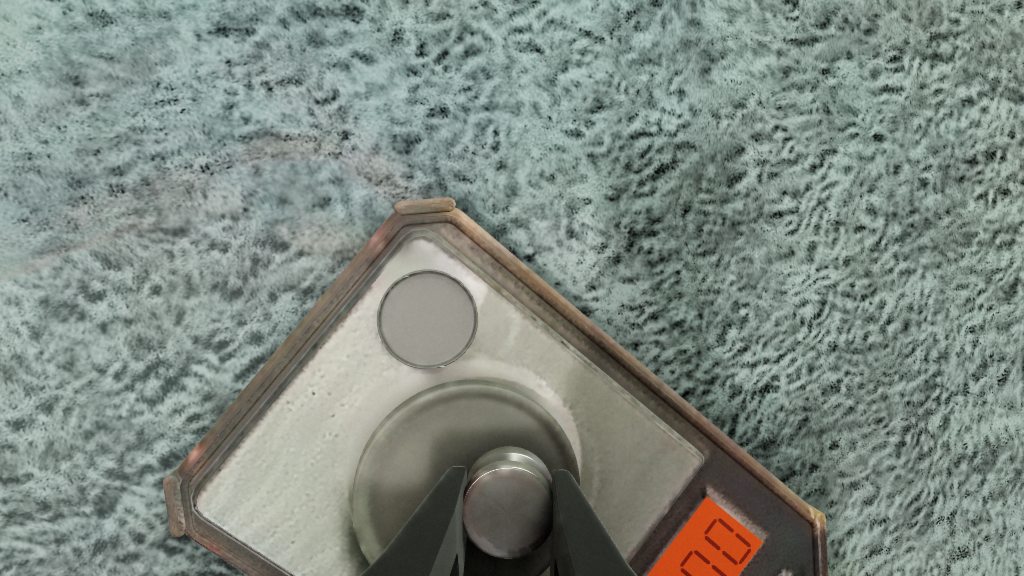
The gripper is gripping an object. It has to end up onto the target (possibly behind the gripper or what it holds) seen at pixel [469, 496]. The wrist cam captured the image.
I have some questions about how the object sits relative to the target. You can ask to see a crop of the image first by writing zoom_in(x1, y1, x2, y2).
zoom_in(360, 56, 880, 576)
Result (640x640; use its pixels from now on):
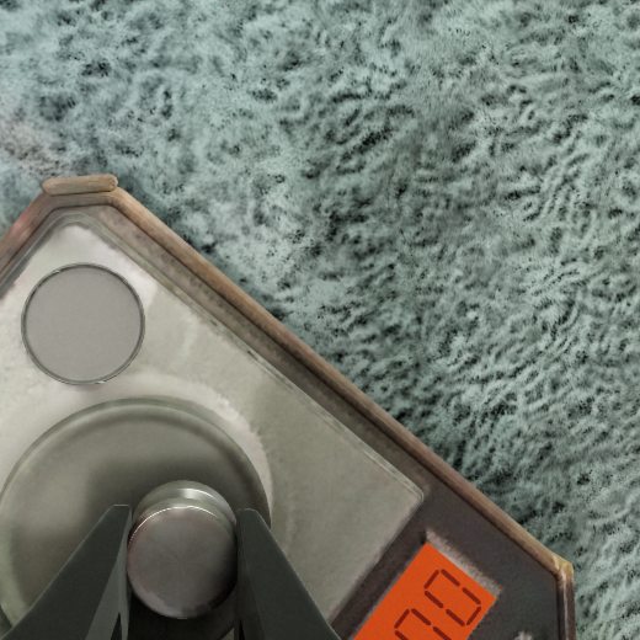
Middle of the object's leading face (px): [184, 532]
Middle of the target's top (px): [135, 542]
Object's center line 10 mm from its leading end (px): [181, 559]
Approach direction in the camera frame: [-0.18, -0.06, 0.98]
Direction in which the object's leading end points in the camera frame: [0.02, -0.05, 1.00]
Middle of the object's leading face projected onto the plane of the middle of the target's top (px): [180, 523]
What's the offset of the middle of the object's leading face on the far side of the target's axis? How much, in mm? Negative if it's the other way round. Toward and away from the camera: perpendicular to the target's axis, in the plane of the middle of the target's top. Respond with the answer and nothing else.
-0.2
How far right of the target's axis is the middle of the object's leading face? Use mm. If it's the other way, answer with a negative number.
7.8
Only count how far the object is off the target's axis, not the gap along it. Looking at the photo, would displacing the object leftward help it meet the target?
Yes
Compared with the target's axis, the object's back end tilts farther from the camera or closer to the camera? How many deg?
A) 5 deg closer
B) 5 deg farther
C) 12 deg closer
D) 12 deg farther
A
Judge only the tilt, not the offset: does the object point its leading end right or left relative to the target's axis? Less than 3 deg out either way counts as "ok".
Right
